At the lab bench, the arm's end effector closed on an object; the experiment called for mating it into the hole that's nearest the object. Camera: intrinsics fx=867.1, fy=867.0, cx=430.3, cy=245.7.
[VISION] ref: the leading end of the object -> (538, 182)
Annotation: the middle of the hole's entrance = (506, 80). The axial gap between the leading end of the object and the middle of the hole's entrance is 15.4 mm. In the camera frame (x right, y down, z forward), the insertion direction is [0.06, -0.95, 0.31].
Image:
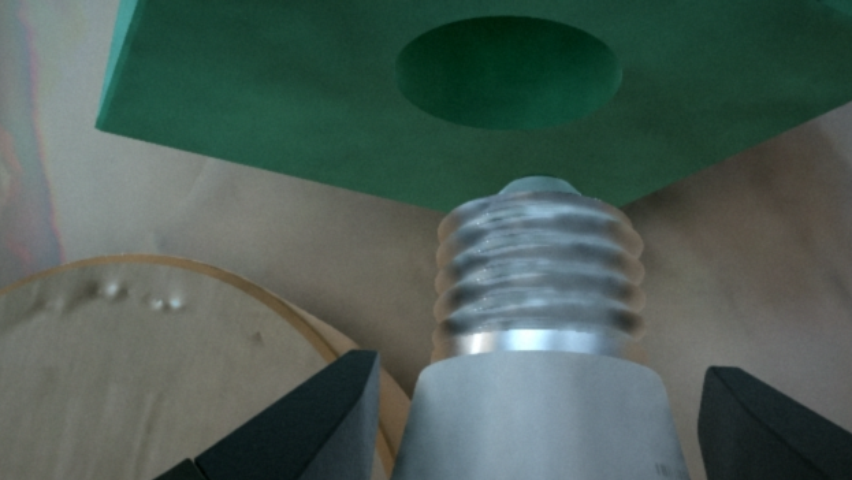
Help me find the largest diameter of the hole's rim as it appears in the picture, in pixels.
228 px

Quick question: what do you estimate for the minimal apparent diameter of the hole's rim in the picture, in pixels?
115 px

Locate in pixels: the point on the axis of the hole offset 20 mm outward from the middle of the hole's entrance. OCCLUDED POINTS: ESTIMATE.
(501, 213)

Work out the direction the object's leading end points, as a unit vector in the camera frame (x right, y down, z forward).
[0.05, -0.92, 0.38]

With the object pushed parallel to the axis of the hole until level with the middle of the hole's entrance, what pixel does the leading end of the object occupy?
(540, 80)

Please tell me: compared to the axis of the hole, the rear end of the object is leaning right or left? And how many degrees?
right, 1°

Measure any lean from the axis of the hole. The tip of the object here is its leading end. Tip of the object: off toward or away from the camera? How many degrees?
Away, 4°
